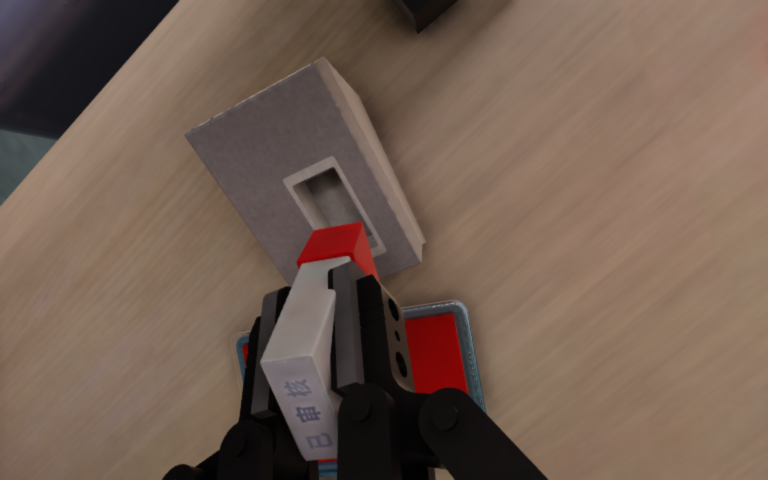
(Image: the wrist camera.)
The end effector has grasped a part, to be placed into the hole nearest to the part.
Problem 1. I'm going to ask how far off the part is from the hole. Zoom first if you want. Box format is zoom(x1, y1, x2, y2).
zoom(90, 40, 530, 480)
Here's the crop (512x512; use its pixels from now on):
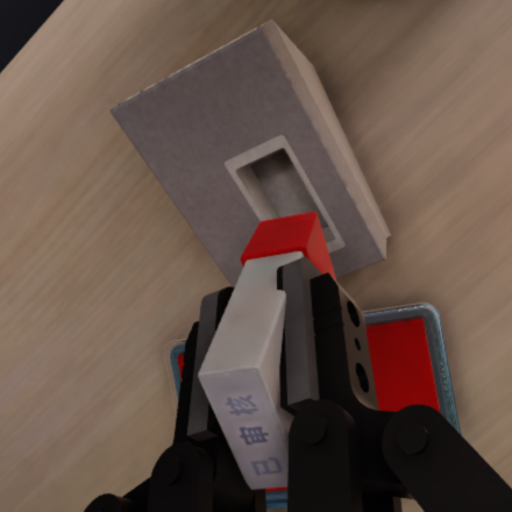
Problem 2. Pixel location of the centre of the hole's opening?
(286, 205)
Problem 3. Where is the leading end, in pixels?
(304, 270)
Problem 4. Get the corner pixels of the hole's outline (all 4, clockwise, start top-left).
(234, 170), (283, 147), (336, 239), (289, 258)
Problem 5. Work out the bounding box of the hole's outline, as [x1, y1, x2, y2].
[234, 147, 336, 258]
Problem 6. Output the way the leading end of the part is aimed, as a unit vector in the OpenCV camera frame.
[0.10, -0.45, 0.89]
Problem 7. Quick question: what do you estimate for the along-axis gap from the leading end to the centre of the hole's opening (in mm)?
34.1 mm
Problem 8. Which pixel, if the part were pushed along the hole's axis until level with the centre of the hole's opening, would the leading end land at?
(317, 219)
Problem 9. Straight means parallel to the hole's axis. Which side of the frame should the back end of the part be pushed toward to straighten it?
Right
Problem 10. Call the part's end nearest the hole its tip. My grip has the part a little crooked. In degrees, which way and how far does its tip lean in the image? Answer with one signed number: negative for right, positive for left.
-1.8°
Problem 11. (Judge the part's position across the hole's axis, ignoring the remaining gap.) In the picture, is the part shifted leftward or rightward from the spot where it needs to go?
It's shifted rightward.
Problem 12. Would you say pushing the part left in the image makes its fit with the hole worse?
No
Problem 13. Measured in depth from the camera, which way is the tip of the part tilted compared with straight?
Away from the camera
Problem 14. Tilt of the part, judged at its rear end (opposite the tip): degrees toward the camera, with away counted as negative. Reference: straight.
1.6°
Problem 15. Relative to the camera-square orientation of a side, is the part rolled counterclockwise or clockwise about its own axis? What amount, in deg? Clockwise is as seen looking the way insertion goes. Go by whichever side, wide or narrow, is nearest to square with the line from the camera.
Counterclockwise, 30.5 degrees
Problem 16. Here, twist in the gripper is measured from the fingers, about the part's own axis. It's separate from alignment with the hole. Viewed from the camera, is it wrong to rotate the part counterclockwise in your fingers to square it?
No
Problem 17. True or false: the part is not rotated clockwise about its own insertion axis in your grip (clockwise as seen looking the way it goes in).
False
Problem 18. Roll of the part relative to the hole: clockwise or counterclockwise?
Clockwise
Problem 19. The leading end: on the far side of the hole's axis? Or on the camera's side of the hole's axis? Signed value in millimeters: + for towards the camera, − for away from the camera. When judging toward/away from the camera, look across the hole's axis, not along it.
-1.6
